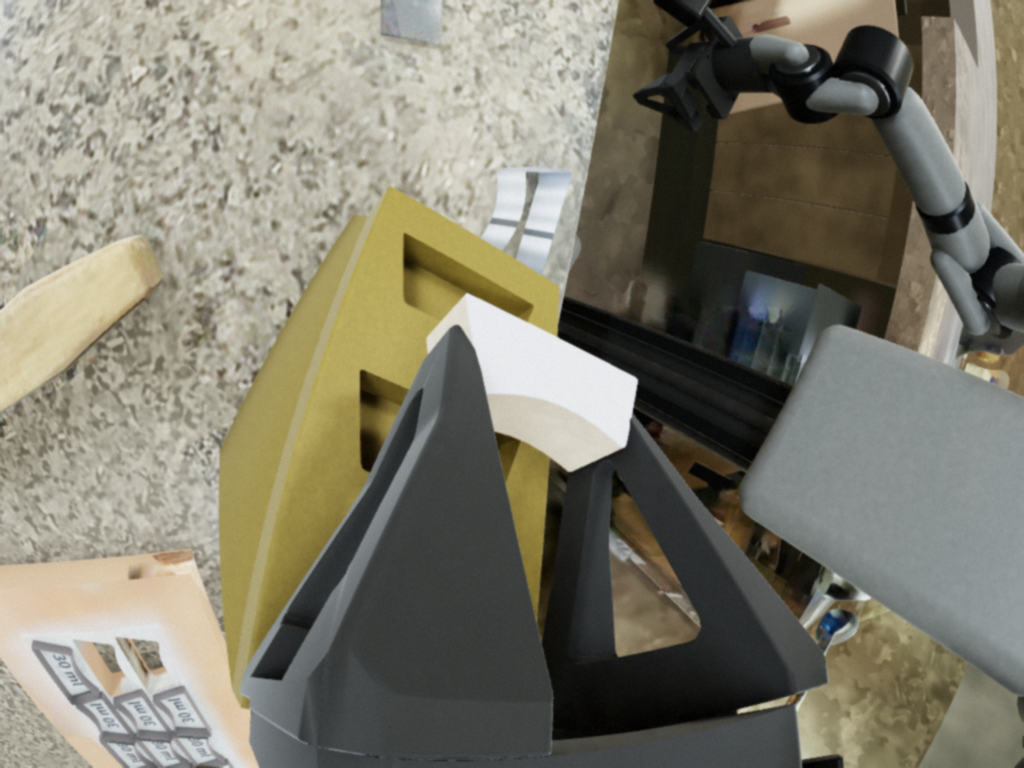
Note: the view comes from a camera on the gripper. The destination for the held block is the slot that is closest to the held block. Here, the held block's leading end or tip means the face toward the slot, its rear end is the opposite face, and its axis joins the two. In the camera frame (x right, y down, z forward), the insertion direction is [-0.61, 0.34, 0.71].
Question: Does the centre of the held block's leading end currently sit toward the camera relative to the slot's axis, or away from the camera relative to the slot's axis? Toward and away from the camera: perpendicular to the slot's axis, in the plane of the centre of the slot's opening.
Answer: Away
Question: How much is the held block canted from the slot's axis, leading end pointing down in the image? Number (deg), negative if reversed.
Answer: +5
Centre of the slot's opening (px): [439, 447]
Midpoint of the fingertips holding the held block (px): [529, 379]
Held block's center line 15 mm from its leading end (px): [552, 385]
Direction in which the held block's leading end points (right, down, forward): [-0.56, 0.42, 0.71]
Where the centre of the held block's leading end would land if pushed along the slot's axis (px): [456, 439]
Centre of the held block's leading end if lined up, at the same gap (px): [494, 420]
